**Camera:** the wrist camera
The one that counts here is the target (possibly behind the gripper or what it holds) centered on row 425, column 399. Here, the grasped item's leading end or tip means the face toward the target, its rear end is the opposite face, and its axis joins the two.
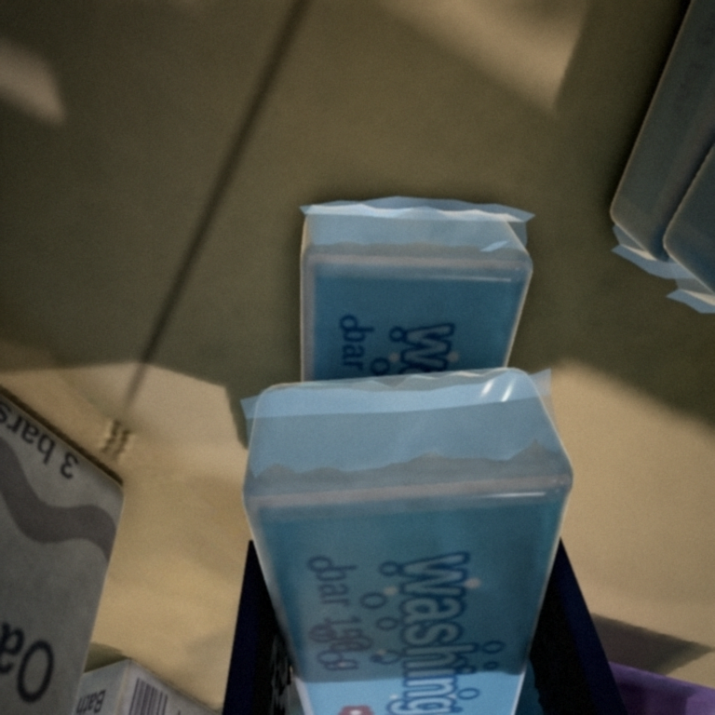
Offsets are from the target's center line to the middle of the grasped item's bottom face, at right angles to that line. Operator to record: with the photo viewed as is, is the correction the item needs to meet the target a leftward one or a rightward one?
Rightward
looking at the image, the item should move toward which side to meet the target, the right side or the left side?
the right side
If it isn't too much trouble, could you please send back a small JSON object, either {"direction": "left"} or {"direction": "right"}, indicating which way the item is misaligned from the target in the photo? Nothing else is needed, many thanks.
{"direction": "left"}
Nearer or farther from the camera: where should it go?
nearer
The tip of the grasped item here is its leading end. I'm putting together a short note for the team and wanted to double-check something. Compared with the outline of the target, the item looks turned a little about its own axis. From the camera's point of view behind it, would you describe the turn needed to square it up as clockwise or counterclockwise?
Clockwise
